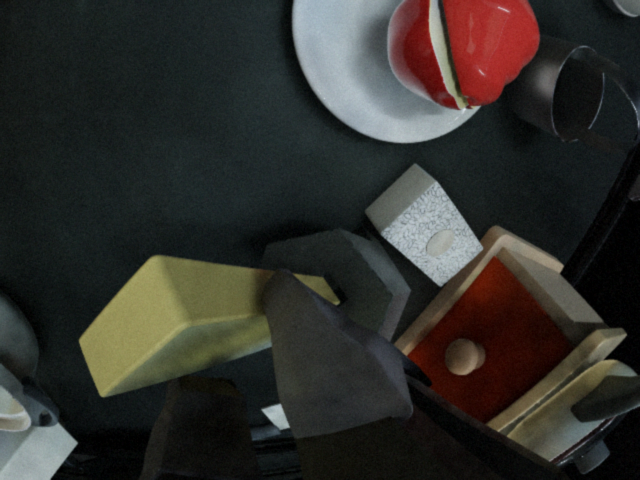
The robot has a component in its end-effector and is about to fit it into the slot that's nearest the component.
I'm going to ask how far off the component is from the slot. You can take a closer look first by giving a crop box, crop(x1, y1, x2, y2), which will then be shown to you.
crop(0, 110, 370, 480)
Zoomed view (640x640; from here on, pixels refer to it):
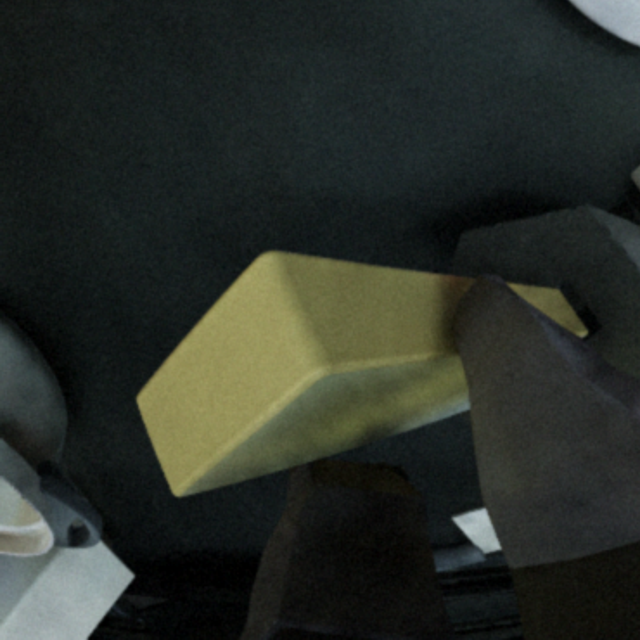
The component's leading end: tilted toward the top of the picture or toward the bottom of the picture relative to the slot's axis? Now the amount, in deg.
0.6° down
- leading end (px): (525, 346)
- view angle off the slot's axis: 25.2°
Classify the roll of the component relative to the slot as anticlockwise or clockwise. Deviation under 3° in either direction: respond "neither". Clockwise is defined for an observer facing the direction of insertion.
neither
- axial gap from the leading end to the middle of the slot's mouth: 6 mm
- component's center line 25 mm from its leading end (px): (471, 355)
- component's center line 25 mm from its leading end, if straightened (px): (458, 359)
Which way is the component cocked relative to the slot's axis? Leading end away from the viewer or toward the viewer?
away
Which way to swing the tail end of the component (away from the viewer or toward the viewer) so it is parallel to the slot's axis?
away
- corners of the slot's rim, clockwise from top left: (477, 354), (567, 278), (603, 326), (508, 401)
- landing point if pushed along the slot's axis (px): (537, 343)
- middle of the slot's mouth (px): (537, 341)
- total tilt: 5.9°
